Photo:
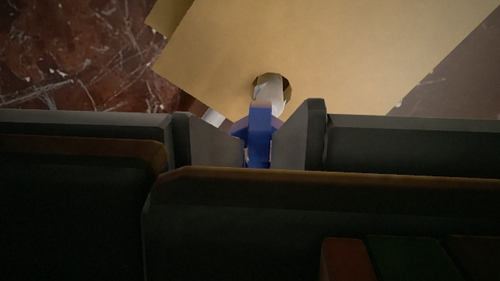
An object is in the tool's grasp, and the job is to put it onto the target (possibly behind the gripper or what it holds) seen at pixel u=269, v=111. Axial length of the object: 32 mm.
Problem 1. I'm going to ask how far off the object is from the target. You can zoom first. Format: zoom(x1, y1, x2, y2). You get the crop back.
zoom(180, 80, 330, 230)
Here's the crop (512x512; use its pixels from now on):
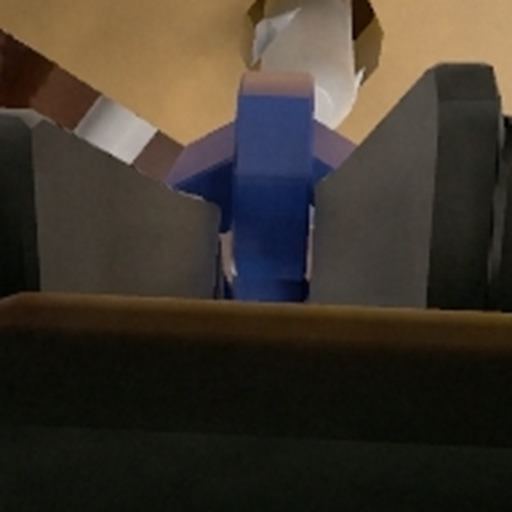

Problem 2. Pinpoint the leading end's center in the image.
[274, 231]

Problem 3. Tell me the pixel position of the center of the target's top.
[306, 109]

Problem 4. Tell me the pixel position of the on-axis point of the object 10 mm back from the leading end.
[271, 272]

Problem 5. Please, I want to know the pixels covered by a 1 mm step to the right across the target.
10.7

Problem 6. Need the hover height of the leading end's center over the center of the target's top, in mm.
15

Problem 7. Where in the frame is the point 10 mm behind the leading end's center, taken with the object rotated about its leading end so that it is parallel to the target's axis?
[271, 297]

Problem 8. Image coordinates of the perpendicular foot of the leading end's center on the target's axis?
[305, 192]

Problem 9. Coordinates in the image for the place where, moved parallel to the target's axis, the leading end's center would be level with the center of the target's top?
[278, 145]

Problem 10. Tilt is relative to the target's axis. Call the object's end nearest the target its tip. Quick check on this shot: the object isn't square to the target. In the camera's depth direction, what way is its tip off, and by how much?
Away from the camera, 13°

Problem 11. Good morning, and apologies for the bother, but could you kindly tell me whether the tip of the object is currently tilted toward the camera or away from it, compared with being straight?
Away

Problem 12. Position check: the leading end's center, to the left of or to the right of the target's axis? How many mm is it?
3 mm left

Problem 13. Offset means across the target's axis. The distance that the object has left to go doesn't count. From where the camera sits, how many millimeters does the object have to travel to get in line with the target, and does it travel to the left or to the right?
3 mm, to the right

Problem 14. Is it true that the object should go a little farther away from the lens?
No

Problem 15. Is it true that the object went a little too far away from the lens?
Yes
